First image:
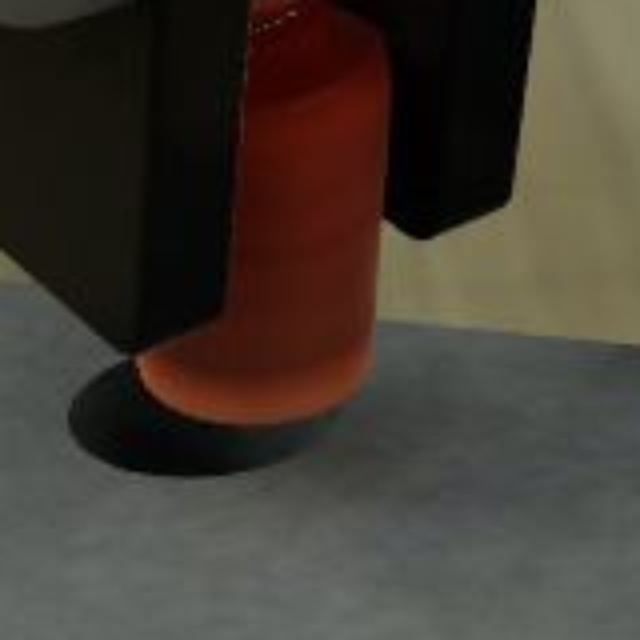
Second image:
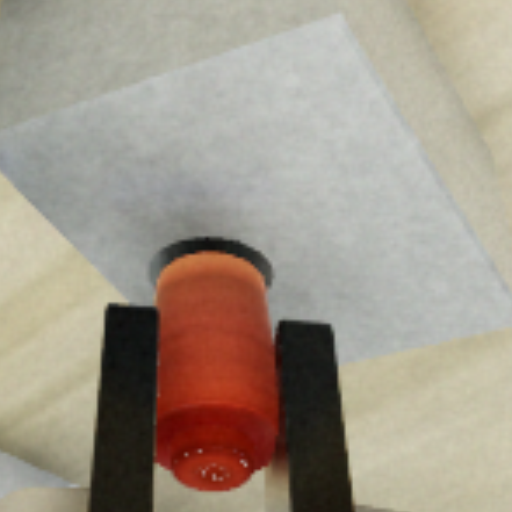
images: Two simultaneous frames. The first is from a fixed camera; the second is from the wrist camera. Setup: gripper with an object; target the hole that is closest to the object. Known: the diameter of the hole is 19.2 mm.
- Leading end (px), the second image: [210, 285]
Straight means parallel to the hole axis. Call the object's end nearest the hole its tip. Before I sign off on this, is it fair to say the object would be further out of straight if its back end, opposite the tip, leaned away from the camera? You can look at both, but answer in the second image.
No
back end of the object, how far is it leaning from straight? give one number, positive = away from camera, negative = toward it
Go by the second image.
-4°
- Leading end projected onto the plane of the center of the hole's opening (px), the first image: [261, 435]
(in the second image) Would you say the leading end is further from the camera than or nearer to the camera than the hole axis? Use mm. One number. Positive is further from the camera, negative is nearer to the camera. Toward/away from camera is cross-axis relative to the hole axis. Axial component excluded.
-5.9
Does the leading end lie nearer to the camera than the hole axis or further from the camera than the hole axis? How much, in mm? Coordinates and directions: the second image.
Nearer, 5.9 mm
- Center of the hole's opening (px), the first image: [204, 407]
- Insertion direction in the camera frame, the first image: [0.15, 0.88, 0.45]
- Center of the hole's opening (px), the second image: [210, 274]
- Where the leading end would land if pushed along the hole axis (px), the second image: [211, 252]
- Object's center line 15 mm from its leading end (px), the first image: [245, 171]
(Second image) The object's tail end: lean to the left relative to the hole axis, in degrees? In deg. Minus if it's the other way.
-1
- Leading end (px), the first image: [255, 364]
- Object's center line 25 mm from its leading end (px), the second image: [212, 450]
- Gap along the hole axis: 5.6 mm
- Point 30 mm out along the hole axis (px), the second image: [207, 472]
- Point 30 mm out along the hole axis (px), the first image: [167, 12]
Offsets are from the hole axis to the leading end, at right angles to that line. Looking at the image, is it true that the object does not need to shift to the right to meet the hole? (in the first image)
Yes
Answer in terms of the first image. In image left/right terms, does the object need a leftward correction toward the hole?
Yes
